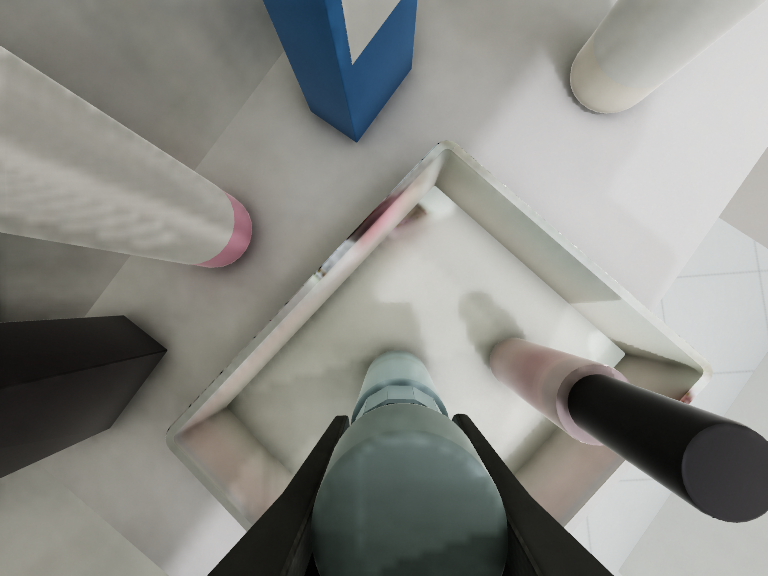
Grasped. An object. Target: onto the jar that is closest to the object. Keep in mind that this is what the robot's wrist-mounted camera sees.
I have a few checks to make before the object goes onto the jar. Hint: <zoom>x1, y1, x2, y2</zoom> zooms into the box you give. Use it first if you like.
<zoom>300, 306, 570, 576</zoom>
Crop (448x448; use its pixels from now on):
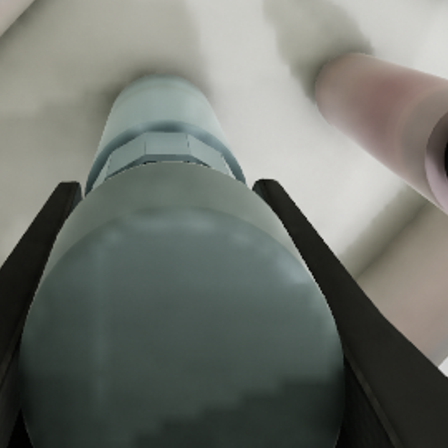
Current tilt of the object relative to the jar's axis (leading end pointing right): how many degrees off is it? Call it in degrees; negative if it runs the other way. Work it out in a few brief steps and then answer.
Leading end at (173, 287)
10 mm back along its center line: (177, 341)
If it were straight, that would be at (176, 341)
The difference has a component of 0.7 px right
At about 7.14 px/mm, that's 0.7 / 7.14 = 0.1 mm
Its rear end leans asin(0.1 / 10) = 1° that way, so its leading end points left
So: -1
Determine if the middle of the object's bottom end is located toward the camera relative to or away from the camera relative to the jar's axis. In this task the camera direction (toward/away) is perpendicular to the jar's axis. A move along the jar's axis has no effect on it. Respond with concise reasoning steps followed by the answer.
Leading end at (173, 287), jar at (168, 242)
Gap along the axis ≈ 15.3 mm
Pushed straight on, it lands at (169, 230)
Its miss has a component of 12.0 px toward the camera
Scale that way ≈ 5.05 px/mm
Offset = 12.0 / 5.05 = 2.4 mm
So: Toward
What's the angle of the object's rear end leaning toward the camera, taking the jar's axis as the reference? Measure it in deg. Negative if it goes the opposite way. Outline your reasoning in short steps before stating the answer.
Leading end at (173, 287)
10 mm back along its center line: (177, 341)
If it were straight, that would be at (176, 341)
The difference has a component of 0.2 px toward the camera
At about 7.47 px/mm, that's 0.2 / 7.47 = 0.0 mm
Its rear end leans asin(0.0 / 10) = 0° that way
So: 0
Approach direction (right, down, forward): [0.03, 0.05, 1.00]
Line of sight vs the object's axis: 36 degrees
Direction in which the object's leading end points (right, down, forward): [0.03, 0.05, 1.00]
